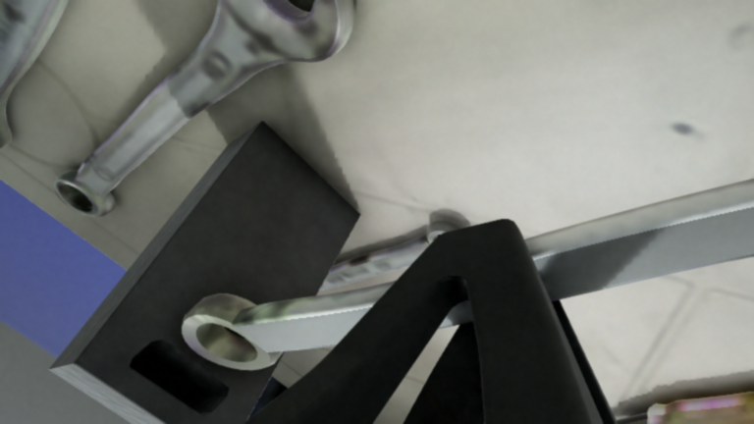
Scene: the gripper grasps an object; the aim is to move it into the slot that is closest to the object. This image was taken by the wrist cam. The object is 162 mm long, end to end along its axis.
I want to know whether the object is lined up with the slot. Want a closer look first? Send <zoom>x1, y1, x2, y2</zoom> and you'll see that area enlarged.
<zoom>90, 34, 480, 424</zoom>
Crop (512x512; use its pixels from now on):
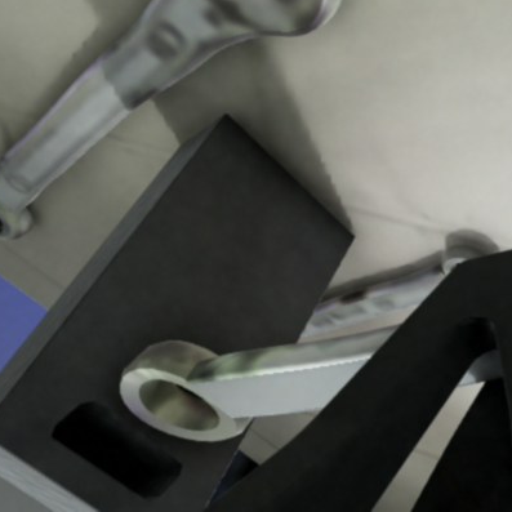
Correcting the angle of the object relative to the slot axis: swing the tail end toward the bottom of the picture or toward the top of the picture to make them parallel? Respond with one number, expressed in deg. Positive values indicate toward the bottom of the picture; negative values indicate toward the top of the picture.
1
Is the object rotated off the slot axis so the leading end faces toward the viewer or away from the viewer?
Toward
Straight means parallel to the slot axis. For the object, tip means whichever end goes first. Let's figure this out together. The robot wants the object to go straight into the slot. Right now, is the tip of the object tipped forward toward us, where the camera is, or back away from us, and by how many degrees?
Forward toward us, 18 degrees.
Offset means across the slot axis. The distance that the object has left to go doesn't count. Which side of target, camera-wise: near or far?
Far.
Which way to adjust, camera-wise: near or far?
Near.
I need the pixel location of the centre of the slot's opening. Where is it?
x=121, y=450
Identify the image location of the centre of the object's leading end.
x=143, y=400
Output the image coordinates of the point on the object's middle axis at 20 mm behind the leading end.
x=224, y=382
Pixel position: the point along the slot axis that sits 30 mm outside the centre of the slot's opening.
x=198, y=440
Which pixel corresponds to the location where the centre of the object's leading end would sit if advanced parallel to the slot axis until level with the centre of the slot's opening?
x=126, y=404
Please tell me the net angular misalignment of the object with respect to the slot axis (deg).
18
